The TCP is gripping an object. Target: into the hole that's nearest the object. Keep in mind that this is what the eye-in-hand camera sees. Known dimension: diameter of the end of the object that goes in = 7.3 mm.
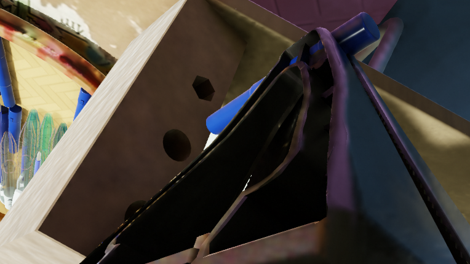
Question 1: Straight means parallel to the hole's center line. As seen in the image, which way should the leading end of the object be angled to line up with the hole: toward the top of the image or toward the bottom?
top
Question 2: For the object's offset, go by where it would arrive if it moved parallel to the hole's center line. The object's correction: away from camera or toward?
Away from the camera.
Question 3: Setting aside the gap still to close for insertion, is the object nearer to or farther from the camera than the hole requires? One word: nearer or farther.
nearer
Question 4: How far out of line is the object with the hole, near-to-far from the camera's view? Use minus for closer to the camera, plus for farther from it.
-1.6 mm
